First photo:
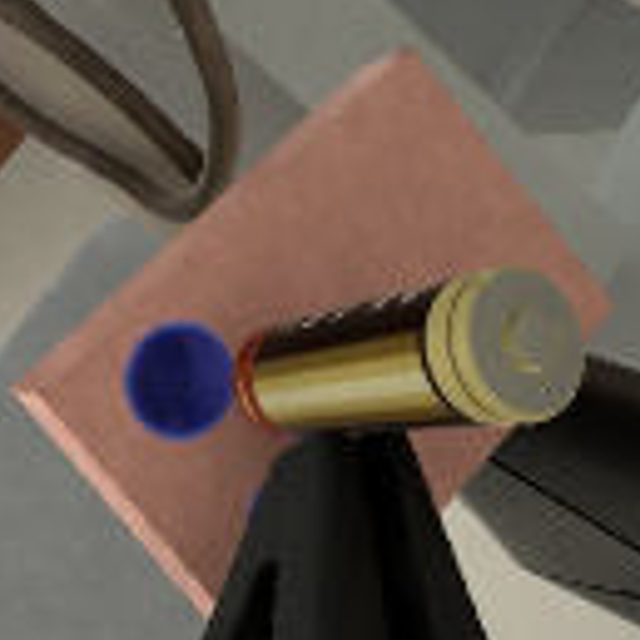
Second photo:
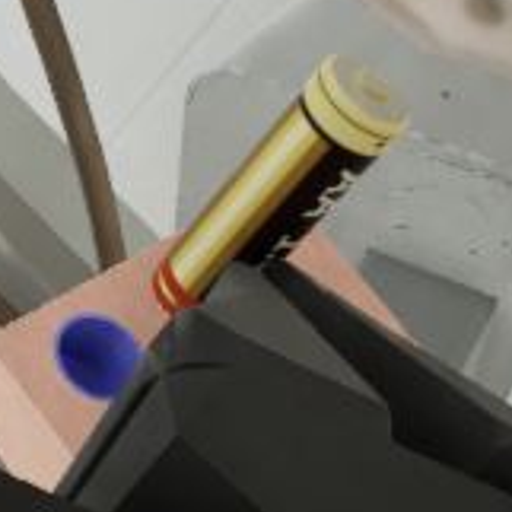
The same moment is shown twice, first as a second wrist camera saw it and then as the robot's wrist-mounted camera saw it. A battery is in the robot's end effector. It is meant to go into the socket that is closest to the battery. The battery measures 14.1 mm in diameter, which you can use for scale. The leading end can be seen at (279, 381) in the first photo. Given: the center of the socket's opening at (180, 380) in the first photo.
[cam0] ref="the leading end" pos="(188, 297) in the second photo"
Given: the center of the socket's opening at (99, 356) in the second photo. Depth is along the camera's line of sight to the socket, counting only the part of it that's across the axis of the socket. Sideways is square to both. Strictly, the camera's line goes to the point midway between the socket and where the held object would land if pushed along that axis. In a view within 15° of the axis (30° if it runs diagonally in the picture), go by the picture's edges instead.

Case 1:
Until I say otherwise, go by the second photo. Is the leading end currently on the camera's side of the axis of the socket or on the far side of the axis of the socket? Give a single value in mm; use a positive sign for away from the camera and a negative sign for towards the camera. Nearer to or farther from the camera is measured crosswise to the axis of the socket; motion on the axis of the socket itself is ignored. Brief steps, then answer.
The second photo: leading end at (188, 297), socket at (99, 356)
The first photo: leading end at (279, 381), socket at (180, 380)
Let g be the gap along the axis, d the offset away from the second photo's camera, and s the offset to the right in the second photo
s ≈ 4.1 mm
In the second photo it looks 16.3 mm out along the axis: 0.6 g + 0.8 d - 0.01 s = 16.3
In the first photo it looks -1.4 mm across the axis (down is positive): -0.88 d + 0.48 s = -1.4
Solving: g = 22.1 mm, d = 3.8 mm
So: 3.8
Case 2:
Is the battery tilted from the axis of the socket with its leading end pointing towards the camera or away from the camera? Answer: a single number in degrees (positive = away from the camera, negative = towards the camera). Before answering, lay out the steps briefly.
If it were straight, the battery would be seen about 42° from end-on
It's seen about 50° from end-on
Its tail end leans 50 - 42 = 8° away from the camera, so its leading end points towards the camera
So: -8
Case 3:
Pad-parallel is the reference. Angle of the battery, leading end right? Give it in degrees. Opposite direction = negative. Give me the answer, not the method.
-3
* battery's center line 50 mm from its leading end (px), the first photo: (536, 339)
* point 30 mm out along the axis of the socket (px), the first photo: (264, 390)
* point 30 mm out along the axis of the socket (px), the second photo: (179, 267)
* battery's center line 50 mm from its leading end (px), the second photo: (376, 82)
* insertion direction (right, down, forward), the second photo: [-0.49, 0.58, 0.65]
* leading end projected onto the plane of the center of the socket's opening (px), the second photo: (129, 359)
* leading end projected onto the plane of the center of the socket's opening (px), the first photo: (216, 374)
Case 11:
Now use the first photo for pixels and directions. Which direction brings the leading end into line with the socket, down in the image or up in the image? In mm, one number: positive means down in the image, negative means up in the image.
1.3
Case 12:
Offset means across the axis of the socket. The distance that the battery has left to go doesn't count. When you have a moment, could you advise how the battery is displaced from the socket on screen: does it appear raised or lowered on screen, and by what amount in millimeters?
Raised, 1.3 mm
